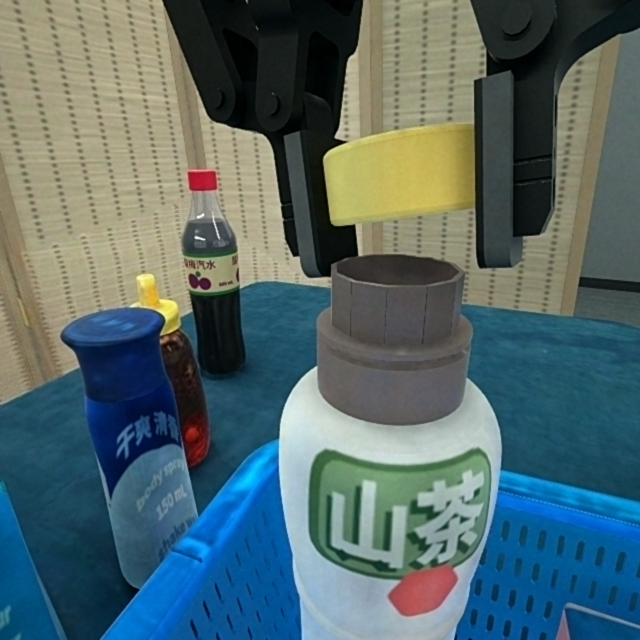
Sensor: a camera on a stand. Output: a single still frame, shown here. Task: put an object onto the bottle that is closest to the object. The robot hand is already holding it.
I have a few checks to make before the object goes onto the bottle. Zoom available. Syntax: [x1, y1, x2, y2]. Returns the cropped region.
[250, 60, 550, 360]
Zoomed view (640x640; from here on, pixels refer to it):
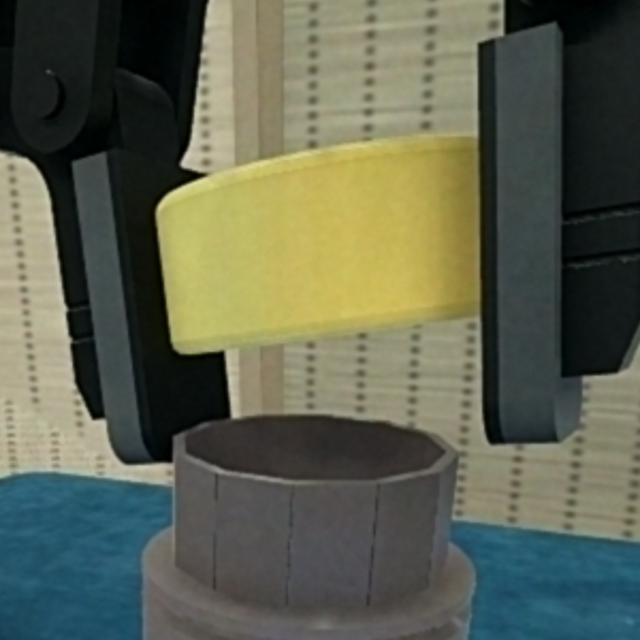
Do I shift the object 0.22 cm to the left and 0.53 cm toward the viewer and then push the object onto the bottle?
Not yet. Tilt the object's rear end 8.4° to the right and 6.7° toward the viewer, pivoting on its leading end. Then make that move, and guide it straight on.
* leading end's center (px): [336, 333]
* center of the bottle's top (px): [311, 444]
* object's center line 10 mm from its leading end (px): [329, 248]
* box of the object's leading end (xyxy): [173, 310, 513, 355]
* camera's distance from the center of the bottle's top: 11.0 cm
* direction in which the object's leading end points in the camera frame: [0.13, 0.96, 0.23]
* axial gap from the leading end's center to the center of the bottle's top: 1.26 cm
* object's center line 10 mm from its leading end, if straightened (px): [342, 247]
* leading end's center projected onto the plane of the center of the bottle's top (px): [329, 434]
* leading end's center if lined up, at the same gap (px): [317, 339]
